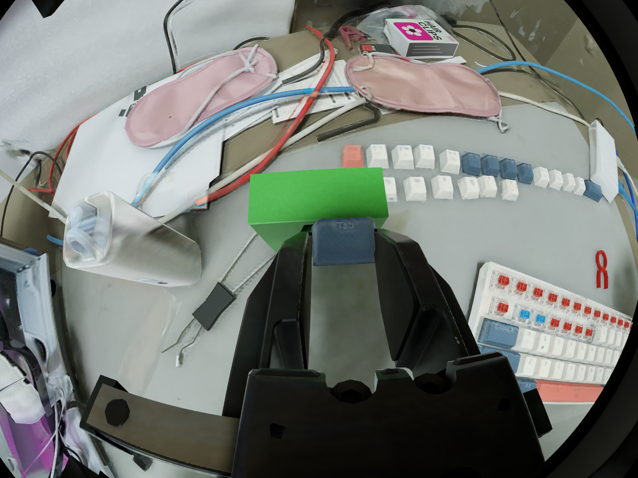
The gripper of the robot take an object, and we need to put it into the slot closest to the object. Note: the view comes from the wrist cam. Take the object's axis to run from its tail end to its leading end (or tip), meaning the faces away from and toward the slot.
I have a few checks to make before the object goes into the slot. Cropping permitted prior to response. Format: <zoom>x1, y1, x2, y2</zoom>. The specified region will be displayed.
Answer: <zoom>230, 120, 430, 320</zoom>
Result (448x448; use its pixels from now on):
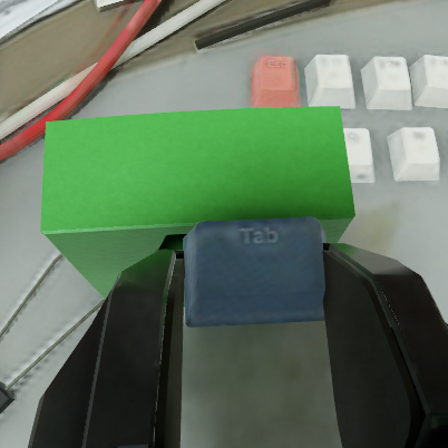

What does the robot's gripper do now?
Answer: Swing the object's tail end 4 degrees to the far side, pivoting on its leading end. Move the object 5.8 mm left and 13.5 mm to the far side. Then slide it straight in.
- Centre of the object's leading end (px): (255, 223)
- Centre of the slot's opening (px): (227, 240)
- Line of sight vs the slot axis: 73 degrees
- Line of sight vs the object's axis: 68 degrees
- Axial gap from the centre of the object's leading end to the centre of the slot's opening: 1.1 mm
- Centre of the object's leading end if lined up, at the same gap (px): (227, 245)
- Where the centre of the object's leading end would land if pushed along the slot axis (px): (255, 218)
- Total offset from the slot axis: 14.7 mm
